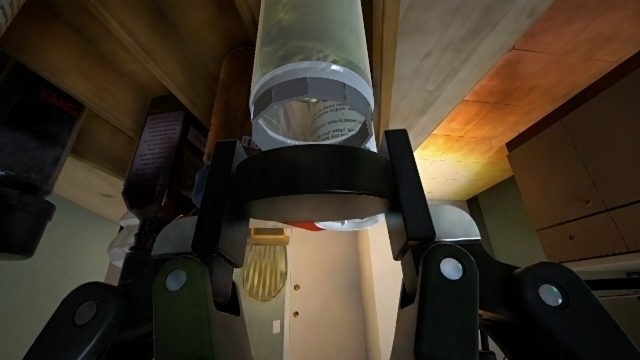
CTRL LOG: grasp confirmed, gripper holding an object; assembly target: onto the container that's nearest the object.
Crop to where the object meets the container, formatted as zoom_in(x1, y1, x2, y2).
zoom_in(140, 10, 410, 280)
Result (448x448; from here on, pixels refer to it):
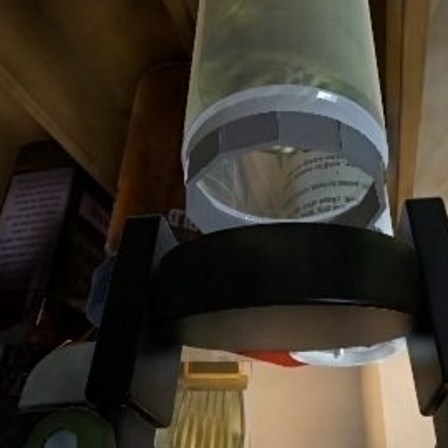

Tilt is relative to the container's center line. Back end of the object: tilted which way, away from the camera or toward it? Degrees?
Away from the camera, 8°

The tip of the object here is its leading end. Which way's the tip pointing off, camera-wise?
Toward the camera.

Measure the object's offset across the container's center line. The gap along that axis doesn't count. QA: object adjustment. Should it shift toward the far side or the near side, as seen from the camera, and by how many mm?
Far side, 2 mm

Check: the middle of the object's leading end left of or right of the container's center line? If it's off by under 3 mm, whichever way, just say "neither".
neither

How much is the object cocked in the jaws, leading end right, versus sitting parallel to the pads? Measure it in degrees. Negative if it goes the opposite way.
1

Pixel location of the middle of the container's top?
(286, 211)

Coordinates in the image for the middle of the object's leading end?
(289, 273)

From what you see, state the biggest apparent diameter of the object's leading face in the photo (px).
260

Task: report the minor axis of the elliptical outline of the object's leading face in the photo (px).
82

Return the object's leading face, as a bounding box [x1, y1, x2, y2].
[158, 221, 418, 303]

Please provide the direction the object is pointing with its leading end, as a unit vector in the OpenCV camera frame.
[-0.04, -0.96, 0.29]

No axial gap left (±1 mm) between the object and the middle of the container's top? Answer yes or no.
no

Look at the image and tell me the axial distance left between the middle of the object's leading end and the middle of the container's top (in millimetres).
16

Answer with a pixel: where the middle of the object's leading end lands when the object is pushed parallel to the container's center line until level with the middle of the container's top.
(288, 205)
